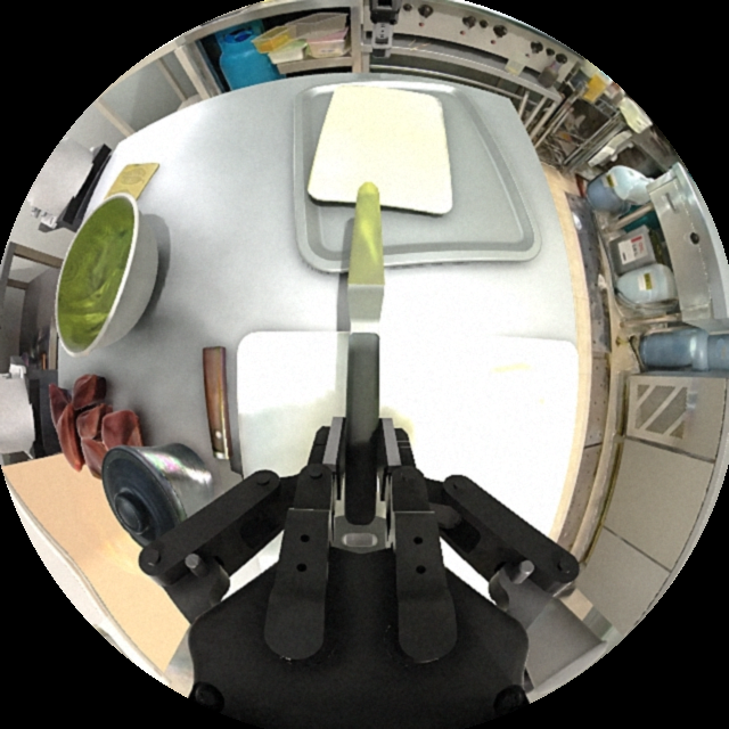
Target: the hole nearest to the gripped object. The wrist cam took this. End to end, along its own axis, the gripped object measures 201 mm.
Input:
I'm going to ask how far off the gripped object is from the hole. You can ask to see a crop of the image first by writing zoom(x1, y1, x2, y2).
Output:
zoom(270, 400, 460, 590)
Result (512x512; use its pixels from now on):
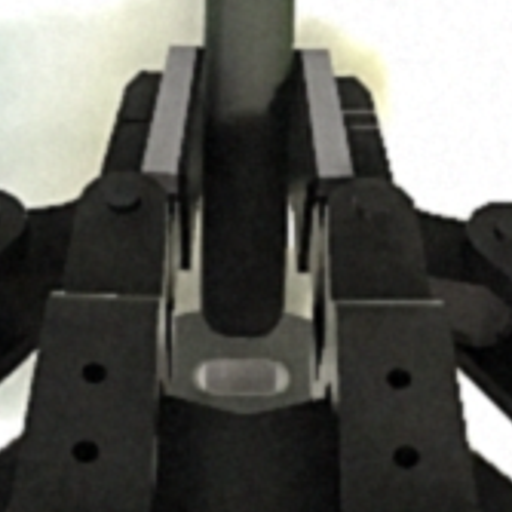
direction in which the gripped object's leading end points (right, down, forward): [-0.02, 1.00, 0.01]
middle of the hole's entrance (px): (240, 376)
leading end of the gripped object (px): (242, 329)
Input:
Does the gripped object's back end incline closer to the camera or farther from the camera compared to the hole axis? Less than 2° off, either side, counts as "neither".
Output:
neither
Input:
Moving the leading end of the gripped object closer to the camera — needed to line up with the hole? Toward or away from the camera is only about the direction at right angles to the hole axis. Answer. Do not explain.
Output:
no
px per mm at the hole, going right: 4.5
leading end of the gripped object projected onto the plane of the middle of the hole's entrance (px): (240, 387)
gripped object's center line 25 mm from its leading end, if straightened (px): (244, 227)
